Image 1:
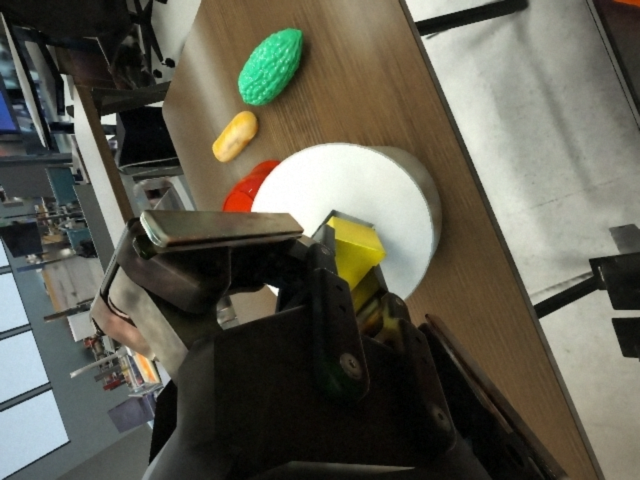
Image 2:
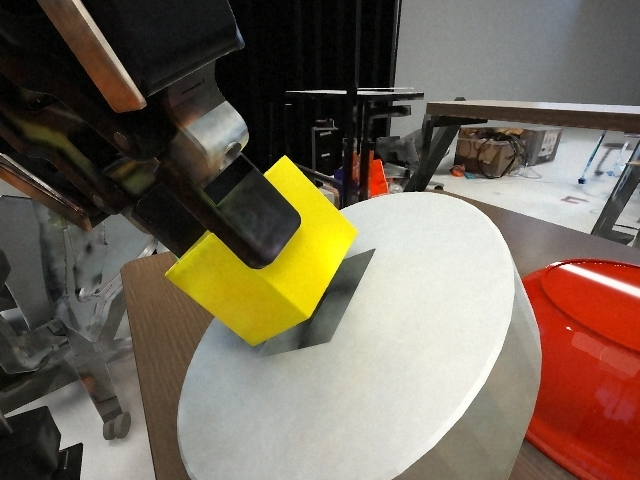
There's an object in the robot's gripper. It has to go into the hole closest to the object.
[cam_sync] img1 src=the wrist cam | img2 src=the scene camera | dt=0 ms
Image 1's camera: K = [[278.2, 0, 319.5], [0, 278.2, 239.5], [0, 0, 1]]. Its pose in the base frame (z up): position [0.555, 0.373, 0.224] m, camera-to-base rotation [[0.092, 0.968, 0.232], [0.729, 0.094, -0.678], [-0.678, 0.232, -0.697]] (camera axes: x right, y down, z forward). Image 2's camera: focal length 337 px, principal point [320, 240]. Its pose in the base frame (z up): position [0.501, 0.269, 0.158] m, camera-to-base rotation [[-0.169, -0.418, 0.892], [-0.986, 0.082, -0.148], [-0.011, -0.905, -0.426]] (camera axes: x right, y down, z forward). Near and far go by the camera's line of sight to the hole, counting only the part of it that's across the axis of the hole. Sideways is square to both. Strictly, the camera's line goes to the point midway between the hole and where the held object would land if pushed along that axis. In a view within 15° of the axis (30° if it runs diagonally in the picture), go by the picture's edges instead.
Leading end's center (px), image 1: [334, 245]
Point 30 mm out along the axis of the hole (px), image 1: [328, 253]
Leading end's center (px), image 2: [307, 287]
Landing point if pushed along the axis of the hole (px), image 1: [335, 243]
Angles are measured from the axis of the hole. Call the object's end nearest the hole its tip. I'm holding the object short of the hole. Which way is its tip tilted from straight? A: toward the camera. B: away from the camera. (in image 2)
A
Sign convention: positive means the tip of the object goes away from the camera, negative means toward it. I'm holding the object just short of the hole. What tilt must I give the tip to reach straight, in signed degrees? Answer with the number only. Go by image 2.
10
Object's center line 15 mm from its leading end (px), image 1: [335, 255]
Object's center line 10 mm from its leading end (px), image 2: [287, 268]
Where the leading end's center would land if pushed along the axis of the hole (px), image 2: [316, 298]
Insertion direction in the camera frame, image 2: [0.53, 0.72, 0.44]
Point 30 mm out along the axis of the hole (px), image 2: [267, 240]
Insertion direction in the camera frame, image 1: [0.19, -0.25, 0.95]
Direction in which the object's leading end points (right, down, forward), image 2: [0.67, 0.68, 0.29]
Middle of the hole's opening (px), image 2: [318, 301]
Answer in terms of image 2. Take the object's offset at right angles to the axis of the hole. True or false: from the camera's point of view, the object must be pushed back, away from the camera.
False
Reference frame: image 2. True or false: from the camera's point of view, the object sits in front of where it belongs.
False
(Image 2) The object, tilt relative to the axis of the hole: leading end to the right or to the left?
Right
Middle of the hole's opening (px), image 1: [335, 240]
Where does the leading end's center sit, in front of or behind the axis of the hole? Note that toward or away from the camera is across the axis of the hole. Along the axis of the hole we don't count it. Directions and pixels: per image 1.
Behind
